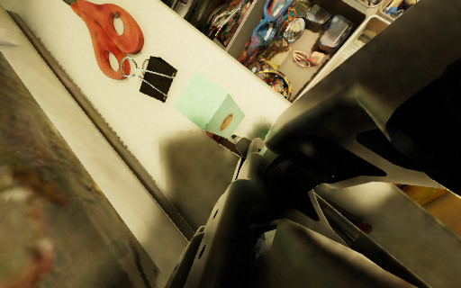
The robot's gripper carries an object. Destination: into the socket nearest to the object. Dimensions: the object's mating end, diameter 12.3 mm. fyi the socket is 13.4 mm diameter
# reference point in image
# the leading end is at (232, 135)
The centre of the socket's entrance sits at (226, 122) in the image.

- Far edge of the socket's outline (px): (228, 124)
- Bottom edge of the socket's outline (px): (221, 129)
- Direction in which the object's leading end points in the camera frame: [-0.68, -0.61, 0.40]
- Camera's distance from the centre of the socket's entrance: 12.5 cm
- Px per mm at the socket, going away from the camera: 0.5
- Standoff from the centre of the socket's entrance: 11 mm
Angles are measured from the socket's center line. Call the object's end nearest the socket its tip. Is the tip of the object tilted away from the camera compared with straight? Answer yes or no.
yes
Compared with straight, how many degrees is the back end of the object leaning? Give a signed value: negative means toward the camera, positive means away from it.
-10°
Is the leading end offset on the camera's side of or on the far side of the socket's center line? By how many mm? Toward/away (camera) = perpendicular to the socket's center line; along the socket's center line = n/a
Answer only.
Camera's side, 5 mm
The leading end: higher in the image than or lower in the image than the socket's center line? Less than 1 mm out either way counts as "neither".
Lower
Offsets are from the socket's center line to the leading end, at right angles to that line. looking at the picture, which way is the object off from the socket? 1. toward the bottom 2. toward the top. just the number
1
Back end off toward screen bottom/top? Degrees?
Toward screen bottom, 4°
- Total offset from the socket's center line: 7 mm
